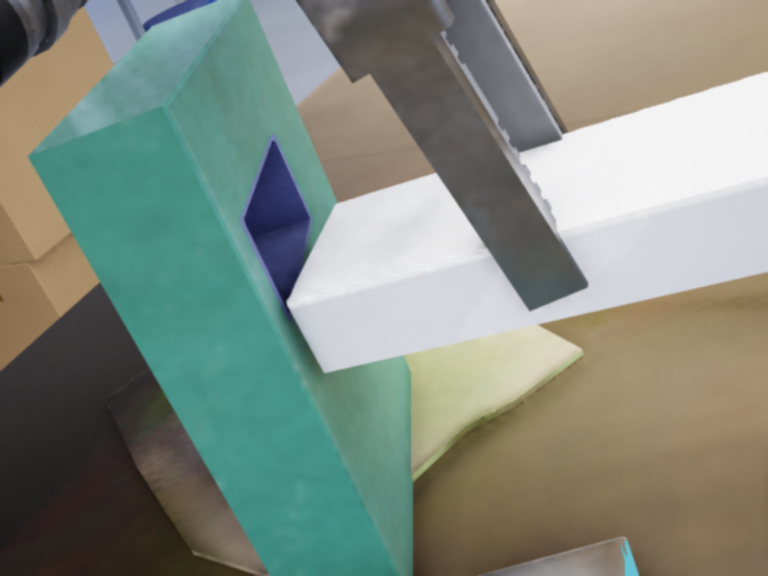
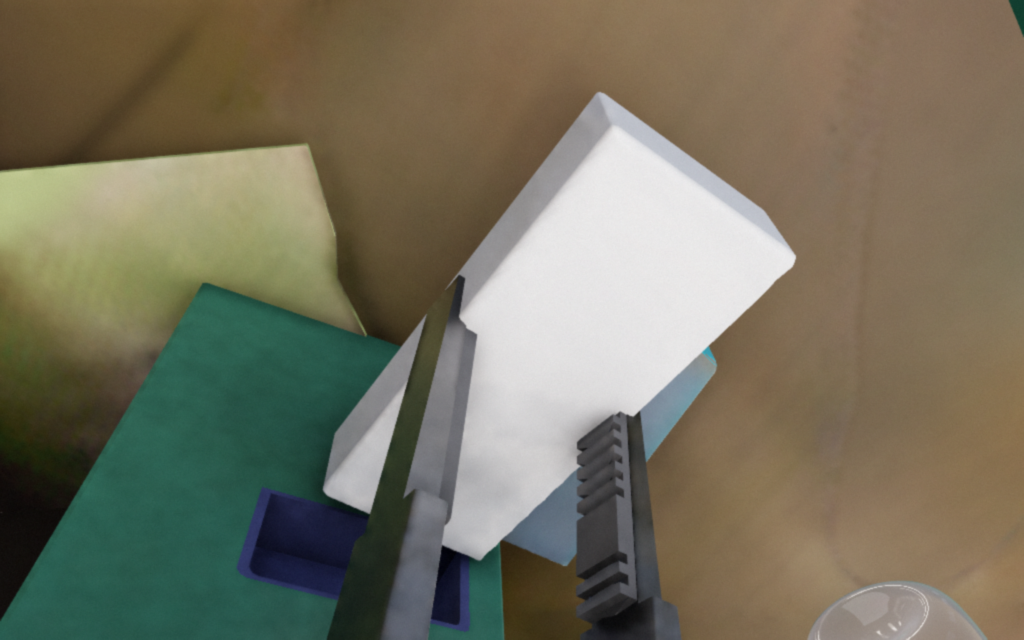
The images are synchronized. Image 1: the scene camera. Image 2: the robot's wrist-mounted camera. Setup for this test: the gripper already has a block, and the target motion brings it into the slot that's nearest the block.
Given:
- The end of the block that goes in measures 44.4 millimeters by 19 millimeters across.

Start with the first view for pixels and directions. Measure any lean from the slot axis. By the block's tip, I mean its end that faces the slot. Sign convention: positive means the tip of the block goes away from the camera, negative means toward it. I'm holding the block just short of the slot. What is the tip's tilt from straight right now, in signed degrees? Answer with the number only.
10.2

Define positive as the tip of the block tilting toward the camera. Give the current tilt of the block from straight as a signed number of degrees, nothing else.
-10.2

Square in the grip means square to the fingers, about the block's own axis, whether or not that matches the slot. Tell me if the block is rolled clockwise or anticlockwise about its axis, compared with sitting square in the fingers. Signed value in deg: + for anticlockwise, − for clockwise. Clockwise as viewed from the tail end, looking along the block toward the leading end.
+0.5

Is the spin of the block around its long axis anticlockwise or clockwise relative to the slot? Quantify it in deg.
0.9° anticlockwise

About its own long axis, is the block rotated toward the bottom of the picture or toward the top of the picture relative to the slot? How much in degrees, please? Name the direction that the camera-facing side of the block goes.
0.9° down

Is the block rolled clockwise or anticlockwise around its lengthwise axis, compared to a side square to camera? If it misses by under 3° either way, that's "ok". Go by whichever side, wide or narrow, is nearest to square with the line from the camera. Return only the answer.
anticlockwise

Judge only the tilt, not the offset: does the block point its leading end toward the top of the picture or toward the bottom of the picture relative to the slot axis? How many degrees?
2.0° up

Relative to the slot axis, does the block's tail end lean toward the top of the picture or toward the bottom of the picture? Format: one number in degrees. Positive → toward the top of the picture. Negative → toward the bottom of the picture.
-2.0
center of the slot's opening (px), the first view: (280, 219)
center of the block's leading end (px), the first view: (327, 282)
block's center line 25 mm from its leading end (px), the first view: (428, 254)
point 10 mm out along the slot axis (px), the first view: (321, 205)
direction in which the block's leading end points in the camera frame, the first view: [-0.90, 0.24, 0.36]
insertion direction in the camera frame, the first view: [-0.94, 0.30, 0.19]
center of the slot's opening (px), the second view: (363, 558)
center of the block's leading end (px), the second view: (405, 501)
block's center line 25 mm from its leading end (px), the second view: (460, 438)
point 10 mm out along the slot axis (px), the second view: (378, 530)
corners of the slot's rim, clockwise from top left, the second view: (270, 493), (460, 546), (459, 626), (246, 573)
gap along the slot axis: 5.7 mm
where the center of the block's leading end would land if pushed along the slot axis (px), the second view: (397, 516)
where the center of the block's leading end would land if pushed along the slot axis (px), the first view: (304, 290)

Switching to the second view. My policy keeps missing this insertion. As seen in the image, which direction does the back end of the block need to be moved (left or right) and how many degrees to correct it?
Left, 10.4 degrees

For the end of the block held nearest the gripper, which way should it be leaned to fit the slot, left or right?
left
